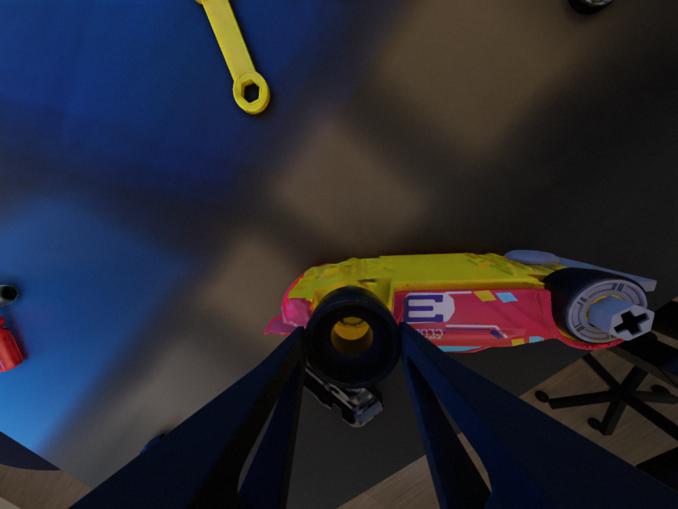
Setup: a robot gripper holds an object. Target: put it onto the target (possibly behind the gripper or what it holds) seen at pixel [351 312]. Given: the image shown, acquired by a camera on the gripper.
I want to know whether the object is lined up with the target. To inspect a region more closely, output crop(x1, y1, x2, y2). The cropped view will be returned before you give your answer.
crop(290, 250, 400, 360)
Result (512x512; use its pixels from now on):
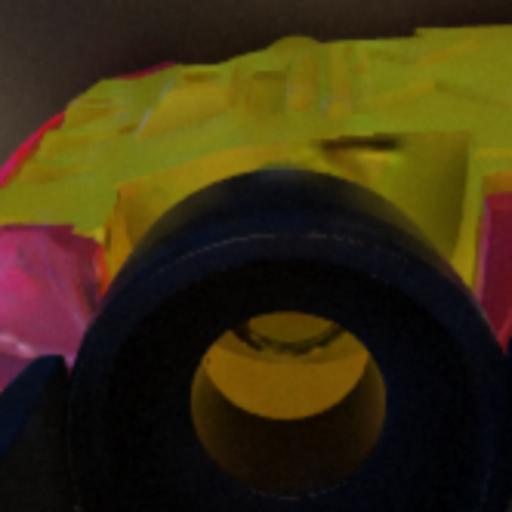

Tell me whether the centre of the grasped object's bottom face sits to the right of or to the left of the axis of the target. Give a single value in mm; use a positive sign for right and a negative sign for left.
-0.1

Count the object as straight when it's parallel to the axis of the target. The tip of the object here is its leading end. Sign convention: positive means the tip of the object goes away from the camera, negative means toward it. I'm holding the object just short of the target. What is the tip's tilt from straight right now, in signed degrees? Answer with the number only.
4.3

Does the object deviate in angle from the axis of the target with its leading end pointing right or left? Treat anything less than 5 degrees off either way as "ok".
ok

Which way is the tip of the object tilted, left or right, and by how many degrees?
Left, 2.9 degrees
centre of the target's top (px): (287, 293)
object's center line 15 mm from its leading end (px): (288, 404)
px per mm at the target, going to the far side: 6.7
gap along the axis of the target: 10.7 mm
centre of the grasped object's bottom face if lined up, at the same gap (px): (285, 336)
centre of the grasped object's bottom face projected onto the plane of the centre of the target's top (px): (286, 294)
